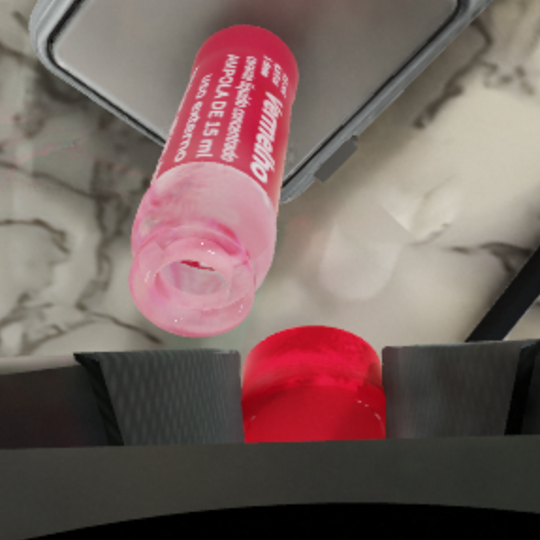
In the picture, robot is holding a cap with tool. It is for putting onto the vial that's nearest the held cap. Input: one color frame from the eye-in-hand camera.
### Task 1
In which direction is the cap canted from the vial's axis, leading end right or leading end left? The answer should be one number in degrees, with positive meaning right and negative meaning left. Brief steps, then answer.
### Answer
Leading end at (311, 370)
10 mm back along its center line: (315, 444)
If it were straight, that would be at (307, 439)
The difference has a component of 9.6 px right
At about 9.38 px/mm, that's 9.6 / 9.38 = 1.0 mm
Its back end leans asin(1.0 / 10) = 6° that way, so its leading end points left
Answer: -6

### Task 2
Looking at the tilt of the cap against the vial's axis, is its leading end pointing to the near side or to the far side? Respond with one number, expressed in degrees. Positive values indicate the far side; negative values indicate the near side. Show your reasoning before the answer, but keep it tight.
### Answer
If it were straight, the cap would be seen about 46° from end-on
It's seen about 51° from end-on
Its back end leans 51 - 46 = 5° to the far side, so its leading end points to the near side
Answer: -5

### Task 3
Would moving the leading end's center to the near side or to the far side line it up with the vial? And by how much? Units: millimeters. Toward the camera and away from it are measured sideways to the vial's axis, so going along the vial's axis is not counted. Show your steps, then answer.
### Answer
Leading end at (311, 370), vial at (189, 293)
Gap along the axis ≈ 7.2 mm
Pushed straight on, it lands at (314, 328)
Its miss has a component of 14.1 px to the far side
Scale that way ≈ 6.13 px/mm
Offset = 14.1 / 6.13 = 2.3 mm
Answer: Near side, 2.3 mm
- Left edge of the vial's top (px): (126, 283)
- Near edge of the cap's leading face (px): (323, 323)
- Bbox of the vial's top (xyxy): [127, 242, 253, 340]
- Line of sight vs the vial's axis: 42 degrees
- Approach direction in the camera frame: [0.10, -0.53, 0.84]
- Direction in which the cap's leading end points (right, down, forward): [0.01, -0.61, 0.79]
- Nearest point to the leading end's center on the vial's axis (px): (179, 334)
